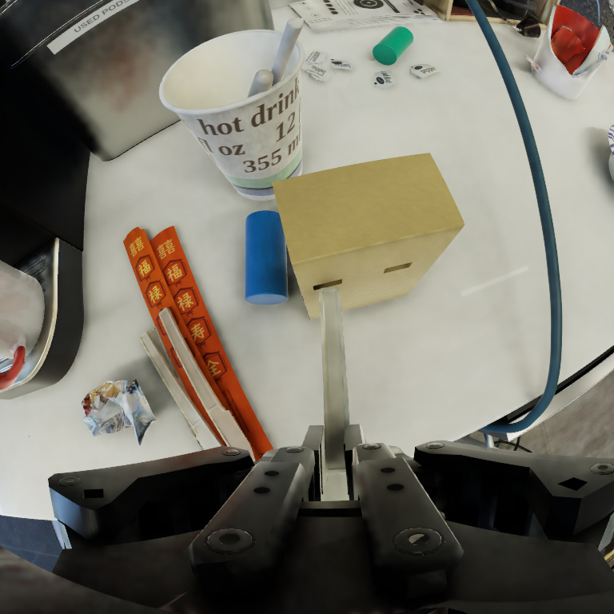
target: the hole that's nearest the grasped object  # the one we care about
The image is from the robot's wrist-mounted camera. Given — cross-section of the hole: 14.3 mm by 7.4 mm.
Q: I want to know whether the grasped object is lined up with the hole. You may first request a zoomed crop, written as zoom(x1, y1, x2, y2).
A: zoom(270, 240, 390, 360)
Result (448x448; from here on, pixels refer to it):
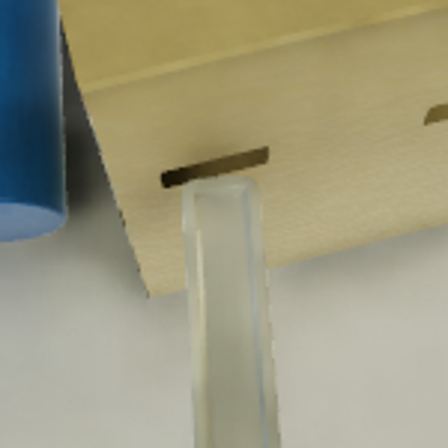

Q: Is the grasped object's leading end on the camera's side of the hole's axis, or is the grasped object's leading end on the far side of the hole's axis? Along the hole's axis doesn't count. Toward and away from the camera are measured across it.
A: camera's side

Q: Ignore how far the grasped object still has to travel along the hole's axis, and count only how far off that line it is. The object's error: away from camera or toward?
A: Toward the camera.

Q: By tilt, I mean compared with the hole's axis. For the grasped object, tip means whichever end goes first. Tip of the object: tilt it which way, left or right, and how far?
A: 11° to the left
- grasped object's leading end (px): (219, 180)
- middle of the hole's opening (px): (215, 167)
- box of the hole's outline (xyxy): [159, 145, 270, 189]
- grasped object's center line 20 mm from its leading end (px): (230, 341)
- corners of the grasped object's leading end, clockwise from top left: (180, 179), (258, 174), (258, 181), (182, 186)
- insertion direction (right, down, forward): [-0.23, -0.94, 0.24]
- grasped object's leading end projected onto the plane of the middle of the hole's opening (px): (213, 156)
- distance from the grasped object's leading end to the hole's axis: 4.8 mm
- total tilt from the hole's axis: 11 deg
